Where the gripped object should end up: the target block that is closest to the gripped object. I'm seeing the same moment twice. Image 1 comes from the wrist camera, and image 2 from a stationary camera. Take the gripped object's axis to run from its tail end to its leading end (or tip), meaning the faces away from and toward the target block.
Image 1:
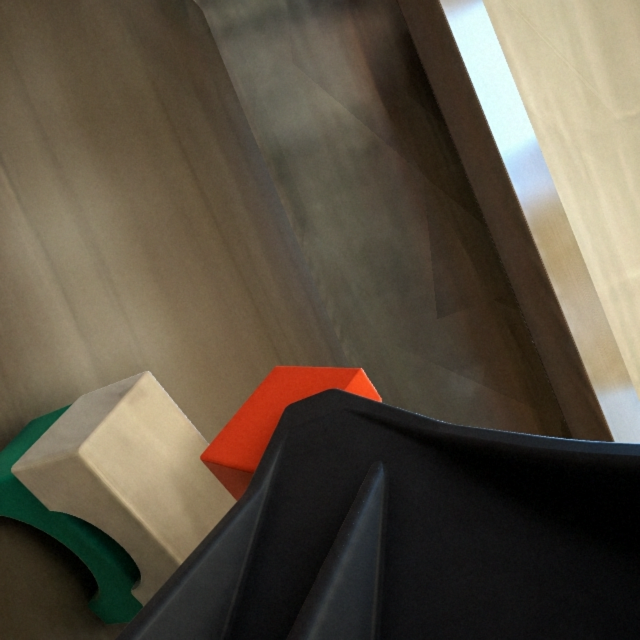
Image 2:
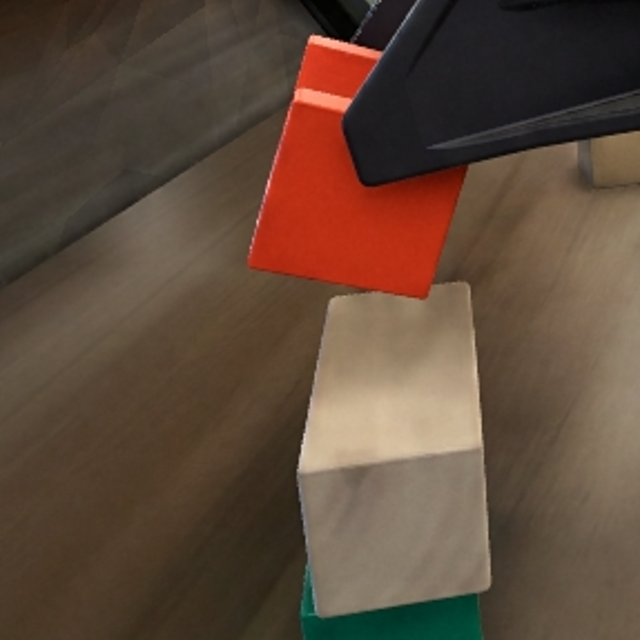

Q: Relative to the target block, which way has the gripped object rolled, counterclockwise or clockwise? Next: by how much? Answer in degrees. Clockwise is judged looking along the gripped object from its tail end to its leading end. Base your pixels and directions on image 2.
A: Counterclockwise, 3 deg

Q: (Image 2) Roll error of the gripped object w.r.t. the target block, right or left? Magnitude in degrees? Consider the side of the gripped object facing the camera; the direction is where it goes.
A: Right, 3 deg

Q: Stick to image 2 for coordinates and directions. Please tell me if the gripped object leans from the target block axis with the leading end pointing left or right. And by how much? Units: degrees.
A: Left, 21 deg

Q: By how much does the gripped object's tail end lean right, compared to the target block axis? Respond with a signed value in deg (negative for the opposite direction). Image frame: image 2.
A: +21

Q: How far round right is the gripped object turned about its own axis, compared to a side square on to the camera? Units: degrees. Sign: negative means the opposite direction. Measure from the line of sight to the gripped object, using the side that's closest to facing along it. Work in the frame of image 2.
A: +4

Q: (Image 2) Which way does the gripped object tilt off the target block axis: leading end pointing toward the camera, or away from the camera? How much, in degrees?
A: Toward, 1 deg

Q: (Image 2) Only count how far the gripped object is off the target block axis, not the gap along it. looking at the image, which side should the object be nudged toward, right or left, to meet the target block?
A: right

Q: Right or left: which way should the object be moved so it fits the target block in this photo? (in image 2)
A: right

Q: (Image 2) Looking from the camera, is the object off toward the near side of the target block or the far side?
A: Far side
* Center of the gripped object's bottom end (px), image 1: x=306, y=492
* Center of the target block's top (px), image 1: x=195, y=495
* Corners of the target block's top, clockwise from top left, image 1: x=149, y=365, x=282, y=529, x=241, y=627, x=77, y=449
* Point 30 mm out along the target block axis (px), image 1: x=289, y=473
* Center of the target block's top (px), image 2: x=395, y=360
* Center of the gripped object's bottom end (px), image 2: x=341, y=223
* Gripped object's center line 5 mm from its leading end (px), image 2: x=348, y=199
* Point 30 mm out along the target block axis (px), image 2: x=376, y=210
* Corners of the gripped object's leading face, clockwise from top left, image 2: x=273, y=162, x=411, y=191, x=427, y=301, x=244, y=268
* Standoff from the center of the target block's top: 22.9 mm
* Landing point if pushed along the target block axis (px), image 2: x=356, y=331
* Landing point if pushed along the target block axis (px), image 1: x=237, y=507
